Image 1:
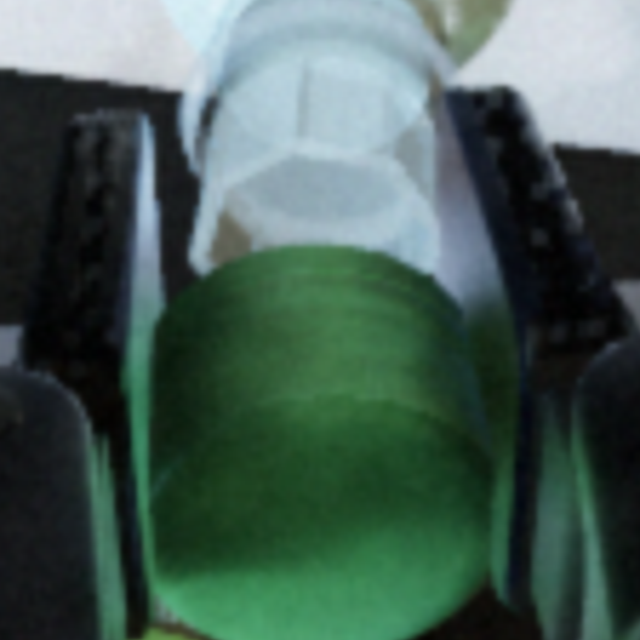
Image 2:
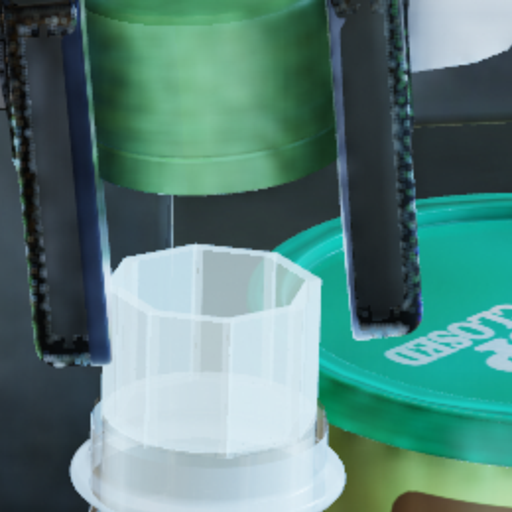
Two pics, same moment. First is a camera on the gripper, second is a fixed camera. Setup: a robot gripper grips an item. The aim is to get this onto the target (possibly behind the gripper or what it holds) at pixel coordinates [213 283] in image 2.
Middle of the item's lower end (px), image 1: (310, 384)
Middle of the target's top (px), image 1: (316, 247)
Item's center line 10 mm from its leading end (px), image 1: (317, 472)
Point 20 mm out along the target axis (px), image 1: (304, 409)
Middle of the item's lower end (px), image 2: (215, 145)
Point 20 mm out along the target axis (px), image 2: (218, 84)
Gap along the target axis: 12.5 mm
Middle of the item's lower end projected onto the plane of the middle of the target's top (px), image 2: (212, 268)
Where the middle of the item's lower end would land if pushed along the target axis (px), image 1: (317, 286)
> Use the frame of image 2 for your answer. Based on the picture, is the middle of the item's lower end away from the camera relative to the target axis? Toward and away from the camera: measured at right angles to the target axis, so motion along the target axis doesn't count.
Yes
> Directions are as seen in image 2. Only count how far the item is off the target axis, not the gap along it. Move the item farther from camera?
No
